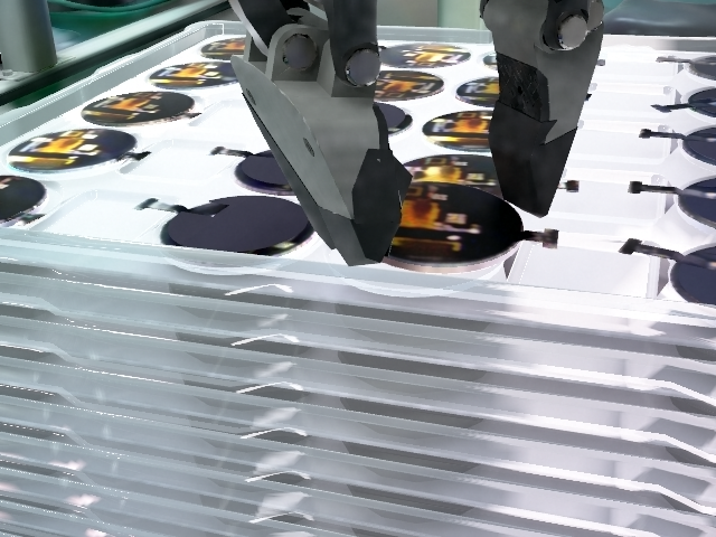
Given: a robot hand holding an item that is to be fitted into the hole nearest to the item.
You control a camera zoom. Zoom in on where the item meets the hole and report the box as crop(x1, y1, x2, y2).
crop(260, 80, 630, 450)
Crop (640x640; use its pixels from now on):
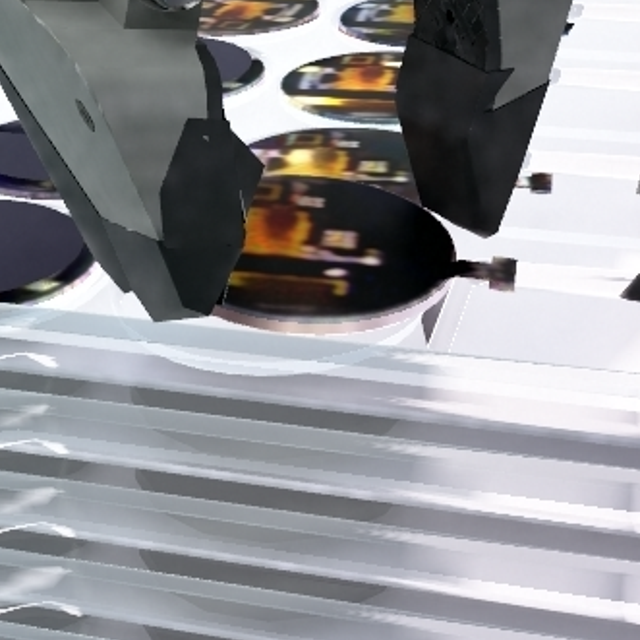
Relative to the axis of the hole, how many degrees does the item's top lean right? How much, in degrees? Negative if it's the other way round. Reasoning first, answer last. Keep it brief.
Bottom at (303, 258)
10 mm back along its center line: (307, 199)
If it were straight, that would be at (303, 197)
The difference has a component of 3.8 px right
At about 6.72 px/mm, that's 3.8 / 6.72 = 0.6 mm
Its top leans asin(0.6 / 10) = 3° that way, so its bottom points left
So: 3
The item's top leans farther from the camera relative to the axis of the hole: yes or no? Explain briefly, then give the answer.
If it were straight, the item would be seen about 66° from end-on
It's seen about 61° from end-on
Its top leans 66 - 61 = 5° closer to the camera, so its bottom points farther from the camera
So: No
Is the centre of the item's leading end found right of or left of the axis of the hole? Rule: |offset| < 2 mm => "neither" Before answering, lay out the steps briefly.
Bottom at (303, 258), hole at (268, 287)
Gap along the axis ≈ 6.7 mm
Pushed straight in, it lands at (303, 298)
Its miss has a component of 34.4 px right
Scale that way ≈ 6.46 px/mm
Offset = 34.4 / 6.46 = 5.3 mm
So: Right
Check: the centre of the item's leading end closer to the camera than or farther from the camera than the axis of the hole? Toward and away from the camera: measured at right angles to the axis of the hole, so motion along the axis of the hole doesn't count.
Closer
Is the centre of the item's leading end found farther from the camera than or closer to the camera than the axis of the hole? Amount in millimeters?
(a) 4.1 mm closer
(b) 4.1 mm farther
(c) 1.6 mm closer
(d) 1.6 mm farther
a
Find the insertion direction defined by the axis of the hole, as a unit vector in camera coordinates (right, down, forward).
[0.04, 0.90, 0.44]
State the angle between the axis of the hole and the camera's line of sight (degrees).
65
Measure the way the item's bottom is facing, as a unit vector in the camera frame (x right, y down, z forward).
[-0.01, 0.85, 0.52]
